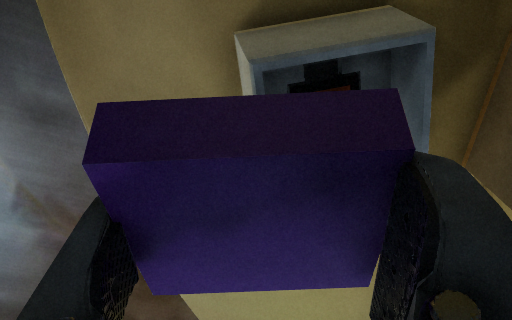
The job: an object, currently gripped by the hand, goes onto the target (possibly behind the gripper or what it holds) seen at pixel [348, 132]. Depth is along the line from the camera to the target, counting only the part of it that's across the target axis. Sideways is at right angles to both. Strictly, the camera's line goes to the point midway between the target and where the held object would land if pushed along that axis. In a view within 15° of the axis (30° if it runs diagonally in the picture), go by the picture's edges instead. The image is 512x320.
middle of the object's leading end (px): [253, 182]
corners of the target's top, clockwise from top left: [249, 62], [438, 28], [428, 188], [271, 221]
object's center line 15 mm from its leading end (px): [255, 230]
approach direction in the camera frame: [-0.17, -0.48, 0.86]
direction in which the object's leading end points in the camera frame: [-0.02, -0.79, 0.62]
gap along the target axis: 23 mm
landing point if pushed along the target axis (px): [242, 144]
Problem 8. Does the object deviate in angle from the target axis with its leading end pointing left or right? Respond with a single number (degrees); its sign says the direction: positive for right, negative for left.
17
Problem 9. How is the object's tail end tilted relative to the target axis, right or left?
left
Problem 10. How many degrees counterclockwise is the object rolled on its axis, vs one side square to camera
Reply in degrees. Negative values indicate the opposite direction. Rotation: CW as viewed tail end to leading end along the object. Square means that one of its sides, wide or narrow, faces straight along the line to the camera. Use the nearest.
2
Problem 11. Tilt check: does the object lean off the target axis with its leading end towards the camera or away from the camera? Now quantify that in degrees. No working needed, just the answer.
towards, 17°
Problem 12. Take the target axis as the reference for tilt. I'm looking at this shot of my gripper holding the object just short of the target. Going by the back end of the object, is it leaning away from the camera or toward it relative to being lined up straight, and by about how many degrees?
Away from the camera, 17°
